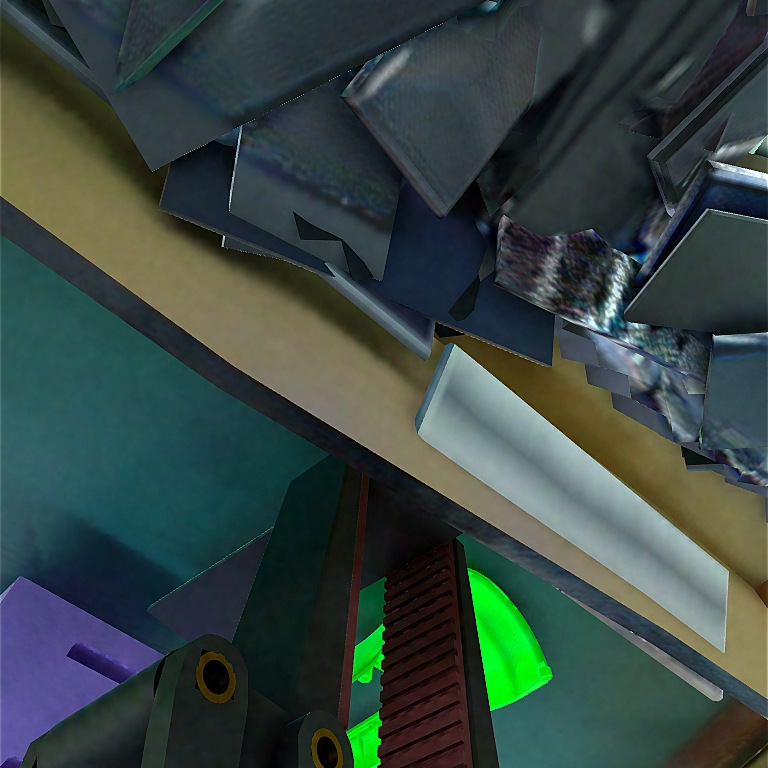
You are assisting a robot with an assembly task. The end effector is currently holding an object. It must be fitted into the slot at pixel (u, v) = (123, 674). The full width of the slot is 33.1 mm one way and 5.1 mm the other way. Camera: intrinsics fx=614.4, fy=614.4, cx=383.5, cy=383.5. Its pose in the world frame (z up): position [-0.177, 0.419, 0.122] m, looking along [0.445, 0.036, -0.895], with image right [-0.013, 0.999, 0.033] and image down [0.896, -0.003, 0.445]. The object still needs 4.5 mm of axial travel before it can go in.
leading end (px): [187, 635]
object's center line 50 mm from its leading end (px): [307, 563]
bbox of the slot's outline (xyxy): [66, 642, 173, 706]
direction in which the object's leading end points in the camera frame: [-0.78, 0.54, 0.33]
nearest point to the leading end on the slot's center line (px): [130, 670]
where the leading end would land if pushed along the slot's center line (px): [180, 640]
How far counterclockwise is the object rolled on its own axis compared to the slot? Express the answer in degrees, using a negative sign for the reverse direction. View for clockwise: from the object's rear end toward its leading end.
-2
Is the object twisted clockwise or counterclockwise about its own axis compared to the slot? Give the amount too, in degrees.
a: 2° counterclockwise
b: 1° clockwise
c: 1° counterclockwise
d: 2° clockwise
d
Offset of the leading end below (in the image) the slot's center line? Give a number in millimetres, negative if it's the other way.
-0.4
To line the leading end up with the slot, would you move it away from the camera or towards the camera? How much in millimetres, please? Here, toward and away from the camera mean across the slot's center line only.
towards, 19.6 mm
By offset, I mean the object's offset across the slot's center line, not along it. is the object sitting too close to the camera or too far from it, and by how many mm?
too far from the camera, 19.6 mm
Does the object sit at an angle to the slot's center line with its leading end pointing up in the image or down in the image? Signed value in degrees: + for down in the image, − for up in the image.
0
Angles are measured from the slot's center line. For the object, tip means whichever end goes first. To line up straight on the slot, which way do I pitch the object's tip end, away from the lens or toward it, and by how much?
Away from the lens, 13°
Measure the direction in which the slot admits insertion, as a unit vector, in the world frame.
[0.71, -0.65, -0.27]
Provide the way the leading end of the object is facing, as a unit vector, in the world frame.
[0.64, -0.77, -0.08]
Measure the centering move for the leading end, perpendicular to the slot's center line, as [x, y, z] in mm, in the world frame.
[-4.3, -11.2, 15.5]
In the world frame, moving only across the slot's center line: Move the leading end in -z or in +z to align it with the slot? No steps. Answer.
+z
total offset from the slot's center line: 19.6 mm
